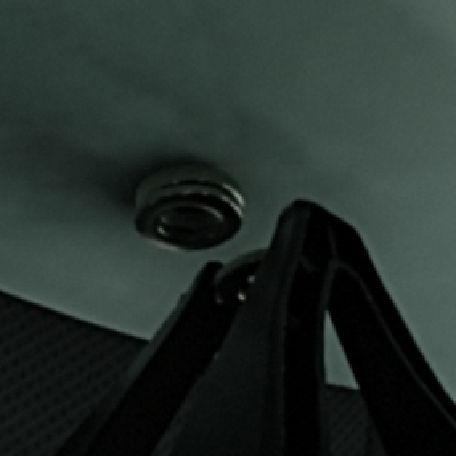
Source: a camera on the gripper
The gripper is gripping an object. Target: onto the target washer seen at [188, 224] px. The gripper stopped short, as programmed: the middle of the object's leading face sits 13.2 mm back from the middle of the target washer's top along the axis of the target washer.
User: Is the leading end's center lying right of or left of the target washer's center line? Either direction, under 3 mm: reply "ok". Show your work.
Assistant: Leading end at x=271, y=279, target washer at x=188, y=224
Gap along the axis ≈ 13.2 mm
Pushed straight on, it lands at x=262, y=215
Its miss has a component of 74.4 px right
Scale that way ≈ 5.58 px/mm
Offset = 74.4 / 5.58 = 13.3 mm
=> Right

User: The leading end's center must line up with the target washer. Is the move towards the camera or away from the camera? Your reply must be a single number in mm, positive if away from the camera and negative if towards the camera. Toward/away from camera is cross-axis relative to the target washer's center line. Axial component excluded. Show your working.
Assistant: Leading end at x=271, y=279, target washer at x=188, y=224
Gap along the axis ≈ 13.2 mm
Pushed straight on, it lands at x=262, y=215
Its miss has a component of 3.0 px towards the camera
Scale that way ≈ 3.06 px/mm
Offset = 3.0 / 3.06 = 1.0 mm
=> +1.0

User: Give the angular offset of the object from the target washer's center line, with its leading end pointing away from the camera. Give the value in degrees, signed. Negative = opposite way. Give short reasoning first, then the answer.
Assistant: Leading end at x=271, y=279
10 mm back along its center line: x=279, y=330
If it were straight, that would be at x=278, y=332
The difference has a component of 1.3 px towards the camera
At about 2.49 px/mm, that's 1.3 / 2.49 = 0.5 mm
Its back end leans asin(0.5 / 10) = 3° that way, so its leading end points away from the camera
=> +3
